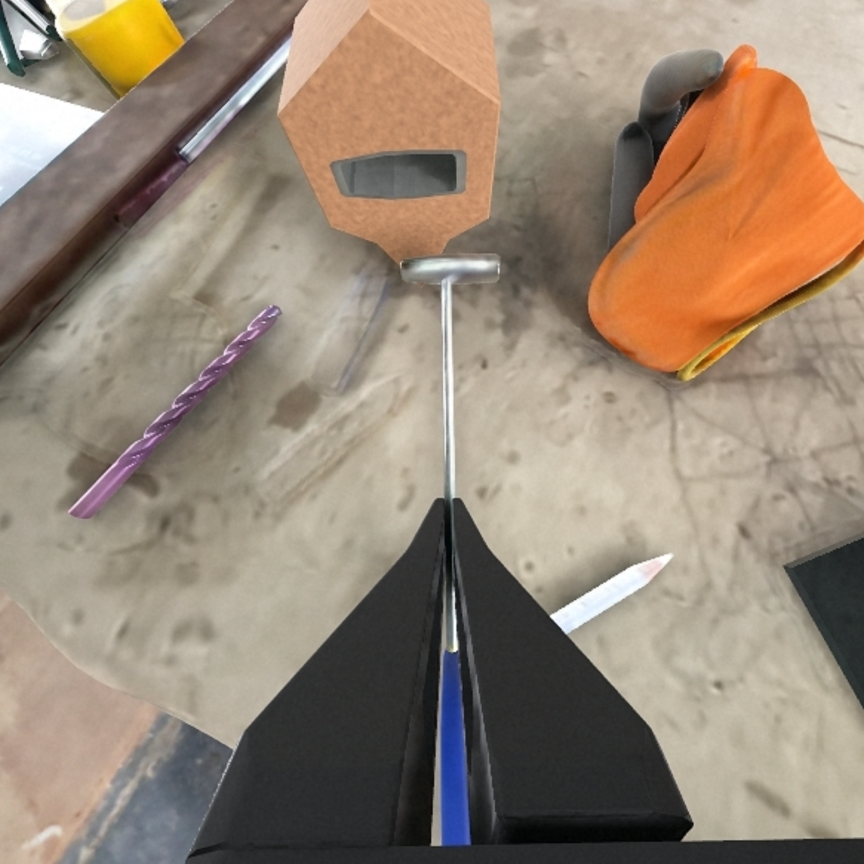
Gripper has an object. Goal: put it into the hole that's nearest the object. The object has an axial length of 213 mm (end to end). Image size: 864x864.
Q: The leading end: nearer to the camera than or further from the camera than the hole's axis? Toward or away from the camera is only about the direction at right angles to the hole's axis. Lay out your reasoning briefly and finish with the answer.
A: Leading end at [450, 255], hole at [400, 176]
Gap along the axis ≈ 24.0 mm
Pushed straight in, it lands at [448, 209]
Its miss has a component of 30.6 px further from the camera
Scale that way ≈ 2.44 px/mm
Offset = 30.6 / 2.44 = 12.5 mm
Final answer: further
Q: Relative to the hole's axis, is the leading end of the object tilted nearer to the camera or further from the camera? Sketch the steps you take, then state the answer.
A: Leading end at [450, 255]
50 mm back along its center line: [453, 379]
If it were straight, that would be at [455, 373]
The difference has a component of 8.2 px further from the camera
At about 1.09 px/mm, that's 8.2 / 1.09 = 7.5 mm
Its rear end leans asin(7.5 / 50) = 9° that way, so its leading end points nearer to the camera
Final answer: nearer
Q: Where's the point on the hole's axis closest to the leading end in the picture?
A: [399, 227]
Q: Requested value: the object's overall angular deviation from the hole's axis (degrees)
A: 9
